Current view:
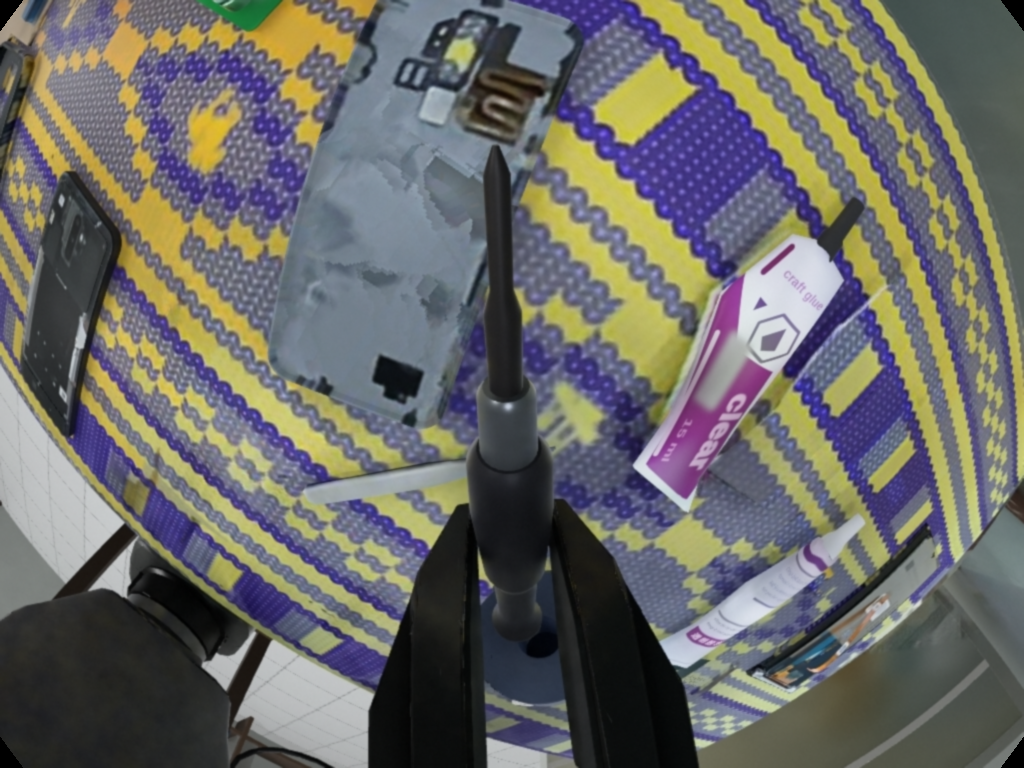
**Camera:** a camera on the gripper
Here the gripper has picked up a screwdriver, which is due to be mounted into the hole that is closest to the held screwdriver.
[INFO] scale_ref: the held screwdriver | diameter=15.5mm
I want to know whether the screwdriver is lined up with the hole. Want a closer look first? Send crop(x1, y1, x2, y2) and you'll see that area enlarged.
crop(450, 550, 610, 710)
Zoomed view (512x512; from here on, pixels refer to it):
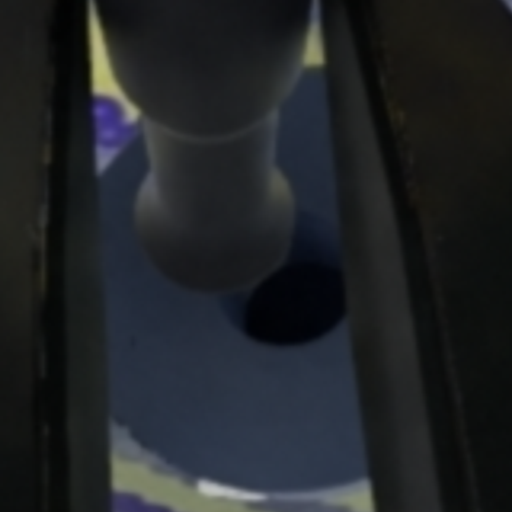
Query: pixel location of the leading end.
(215, 222)
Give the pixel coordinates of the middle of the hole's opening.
(286, 277)
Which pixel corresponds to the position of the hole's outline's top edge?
(284, 209)
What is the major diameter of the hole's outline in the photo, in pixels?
148
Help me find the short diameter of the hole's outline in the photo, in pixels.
136
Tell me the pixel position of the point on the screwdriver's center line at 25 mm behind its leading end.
(211, 148)
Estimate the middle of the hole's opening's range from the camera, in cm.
16.2 cm
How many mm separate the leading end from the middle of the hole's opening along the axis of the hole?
Unclear from nearly end-on: roughly 16 to 34 mm. A look from the side would help.
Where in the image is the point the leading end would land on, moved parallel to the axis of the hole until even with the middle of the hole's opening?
(238, 262)
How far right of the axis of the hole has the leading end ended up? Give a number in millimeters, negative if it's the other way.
-5.3
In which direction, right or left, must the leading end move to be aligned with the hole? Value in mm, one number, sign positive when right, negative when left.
5.3
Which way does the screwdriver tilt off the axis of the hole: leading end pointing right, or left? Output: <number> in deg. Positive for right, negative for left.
-6.5
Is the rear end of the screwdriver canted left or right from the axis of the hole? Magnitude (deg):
6.5° right
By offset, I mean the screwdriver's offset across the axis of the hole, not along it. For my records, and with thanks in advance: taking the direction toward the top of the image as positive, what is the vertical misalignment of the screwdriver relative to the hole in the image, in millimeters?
+2.1 mm
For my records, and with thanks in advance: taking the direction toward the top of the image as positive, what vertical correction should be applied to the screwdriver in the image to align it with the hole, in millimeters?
-2.1 mm
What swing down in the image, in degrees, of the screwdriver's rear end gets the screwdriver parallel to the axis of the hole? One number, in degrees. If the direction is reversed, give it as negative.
1.7
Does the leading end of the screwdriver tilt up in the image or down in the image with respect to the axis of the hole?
Down
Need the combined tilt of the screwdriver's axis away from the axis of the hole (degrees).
6.7
